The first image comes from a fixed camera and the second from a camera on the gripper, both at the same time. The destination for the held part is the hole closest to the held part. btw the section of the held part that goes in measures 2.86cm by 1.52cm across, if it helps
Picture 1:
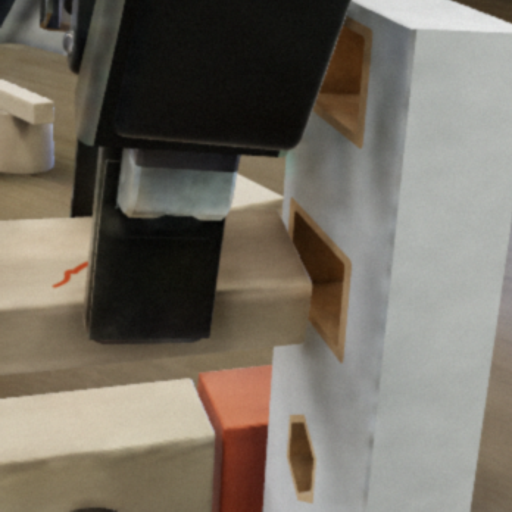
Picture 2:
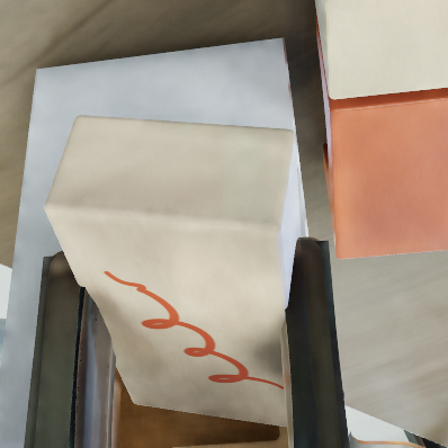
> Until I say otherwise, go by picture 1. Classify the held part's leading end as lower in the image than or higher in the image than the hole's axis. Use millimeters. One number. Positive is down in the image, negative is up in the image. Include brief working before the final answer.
Leading end at (291, 273), hole at (315, 275)
Gap along the axis ≈ 2.9 mm
Pushed straight in, it lands at (304, 272)
Its miss has a component of 3.7 px up in the image
Scale that way ≈ 4.86 px/mm
Offset = 3.7 / 4.86 = 0.8 mm
So: -0.8

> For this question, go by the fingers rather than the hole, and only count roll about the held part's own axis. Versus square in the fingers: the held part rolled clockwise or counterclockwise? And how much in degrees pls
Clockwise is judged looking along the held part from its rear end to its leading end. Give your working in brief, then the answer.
Across its leading end, its midline runs from (287, 303) to (295, 243)
Square in the fingers, that would run from (289, 306) to (293, 240)
So it's rolled about 11° clockwise
So: Clockwise, 11°

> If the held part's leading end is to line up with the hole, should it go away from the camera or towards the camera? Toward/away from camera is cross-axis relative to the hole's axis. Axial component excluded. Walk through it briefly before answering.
Picture 1: leading end at (291, 273), hole at (315, 275)
Picture 2: leading end at (220, 374), hole at (187, 395)
Let g be the gap along the axis, d the offset away from picture 1's camera, and s the offset downward in picture 1
s ≈ -0.8 mm
In picture 1 it looks 4.9 mm out along the axis: 0.95 g + 0.32 d = 4.9
In picture 2 it looks 6.7 mm across the axis (right is positive): 1.0 d - 0.05 s = 6.7
Solving: g = 2.9 mm, d = 6.7 mm
So: Towards

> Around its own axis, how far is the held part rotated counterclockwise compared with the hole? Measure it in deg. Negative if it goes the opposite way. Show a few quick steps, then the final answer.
Across its leading end, its midline runs from (287, 303) to (295, 243)
Matched to the hole, that would run from (289, 306) to (293, 239)
So it's rolled about 12° clockwise
So: -12

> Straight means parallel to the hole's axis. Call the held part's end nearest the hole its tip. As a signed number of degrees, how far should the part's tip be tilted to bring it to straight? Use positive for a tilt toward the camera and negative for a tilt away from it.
-2°

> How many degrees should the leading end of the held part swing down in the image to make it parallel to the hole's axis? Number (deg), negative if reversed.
0
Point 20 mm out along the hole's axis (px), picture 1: (216, 282)
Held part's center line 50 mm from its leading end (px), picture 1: (29, 293)
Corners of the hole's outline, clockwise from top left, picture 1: (294, 209), (345, 264), (337, 348), (289, 285)
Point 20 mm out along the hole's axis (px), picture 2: (166, 347)
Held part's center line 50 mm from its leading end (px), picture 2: (180, 213)
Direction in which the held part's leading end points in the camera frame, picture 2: [0.15, 0.63, 0.76]
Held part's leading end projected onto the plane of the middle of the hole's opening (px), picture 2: (223, 381)
